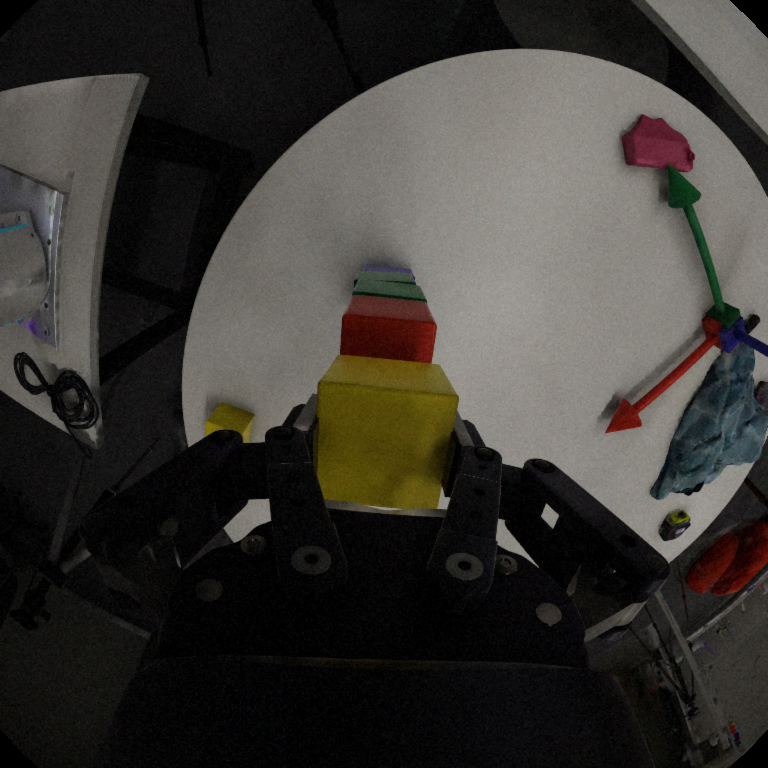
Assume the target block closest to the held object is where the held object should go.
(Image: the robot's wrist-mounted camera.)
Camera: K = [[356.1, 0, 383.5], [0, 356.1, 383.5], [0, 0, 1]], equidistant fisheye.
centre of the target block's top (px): (385, 361)
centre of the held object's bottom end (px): (383, 408)
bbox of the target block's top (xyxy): [337, 313, 438, 405]
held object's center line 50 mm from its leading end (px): (383, 455)
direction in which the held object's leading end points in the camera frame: [0.00, -0.28, 0.96]
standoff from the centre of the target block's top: 25.7 mm
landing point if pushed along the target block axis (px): (384, 384)
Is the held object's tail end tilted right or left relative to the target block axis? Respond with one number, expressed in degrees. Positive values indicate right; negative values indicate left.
0
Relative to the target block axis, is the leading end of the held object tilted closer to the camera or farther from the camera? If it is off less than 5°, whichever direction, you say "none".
farther
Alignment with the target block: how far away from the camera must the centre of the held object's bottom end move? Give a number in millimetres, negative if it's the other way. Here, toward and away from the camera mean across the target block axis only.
-13.6
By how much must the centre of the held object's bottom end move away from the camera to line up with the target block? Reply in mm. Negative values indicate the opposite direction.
-13.6
